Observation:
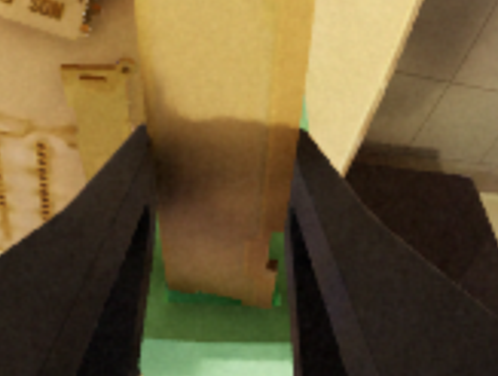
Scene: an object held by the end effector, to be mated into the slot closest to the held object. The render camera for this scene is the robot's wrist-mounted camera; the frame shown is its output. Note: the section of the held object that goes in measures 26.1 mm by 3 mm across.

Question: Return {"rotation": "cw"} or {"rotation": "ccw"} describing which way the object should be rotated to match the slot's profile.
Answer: {"rotation": "ccw"}

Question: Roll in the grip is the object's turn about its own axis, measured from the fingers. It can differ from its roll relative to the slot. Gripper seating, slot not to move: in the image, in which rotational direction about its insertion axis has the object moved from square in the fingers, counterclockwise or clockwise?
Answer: Clockwise
